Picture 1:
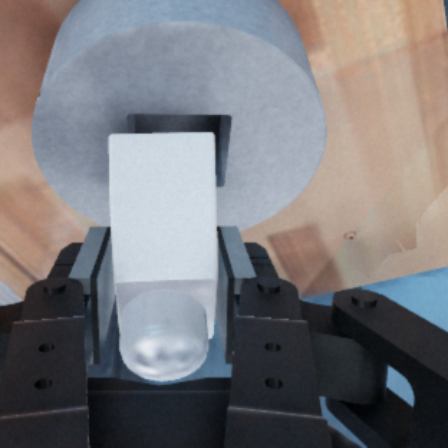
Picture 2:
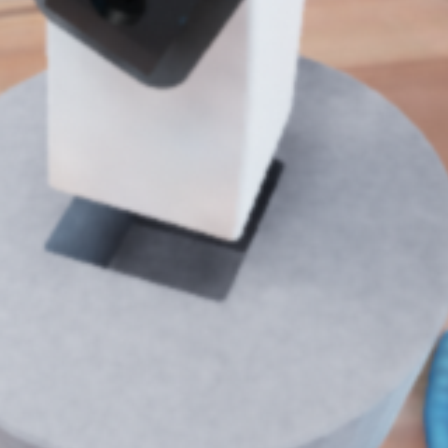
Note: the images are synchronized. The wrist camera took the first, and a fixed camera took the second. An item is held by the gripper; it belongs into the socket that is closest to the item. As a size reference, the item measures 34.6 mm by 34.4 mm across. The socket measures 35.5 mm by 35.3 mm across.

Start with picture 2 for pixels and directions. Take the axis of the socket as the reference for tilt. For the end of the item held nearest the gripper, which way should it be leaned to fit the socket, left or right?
left
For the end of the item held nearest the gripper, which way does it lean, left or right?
right
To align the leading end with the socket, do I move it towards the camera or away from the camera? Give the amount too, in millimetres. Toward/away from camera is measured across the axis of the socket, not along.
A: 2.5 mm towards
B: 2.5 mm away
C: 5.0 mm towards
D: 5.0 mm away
C
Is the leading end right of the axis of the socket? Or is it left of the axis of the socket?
right
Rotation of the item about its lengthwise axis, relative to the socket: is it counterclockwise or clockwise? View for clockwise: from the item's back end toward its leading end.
counterclockwise
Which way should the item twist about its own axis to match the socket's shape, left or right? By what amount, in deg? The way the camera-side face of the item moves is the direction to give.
left, 2°
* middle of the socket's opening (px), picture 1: [178, 153]
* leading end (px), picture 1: [163, 172]
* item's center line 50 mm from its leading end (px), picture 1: [162, 290]
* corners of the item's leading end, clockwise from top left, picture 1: [108, 133], [214, 130], [212, 207], [117, 209]
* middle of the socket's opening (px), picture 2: [166, 204]
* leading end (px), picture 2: [173, 147]
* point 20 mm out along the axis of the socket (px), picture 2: [160, 121]
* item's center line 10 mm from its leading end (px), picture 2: [176, 103]
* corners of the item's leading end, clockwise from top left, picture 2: [120, 66], [292, 107], [238, 245], [46, 189]
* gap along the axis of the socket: 9.6 mm
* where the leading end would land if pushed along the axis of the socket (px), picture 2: [175, 184]
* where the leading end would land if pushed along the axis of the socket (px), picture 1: [163, 153]
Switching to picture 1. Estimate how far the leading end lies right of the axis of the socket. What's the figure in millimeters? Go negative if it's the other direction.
-5.4
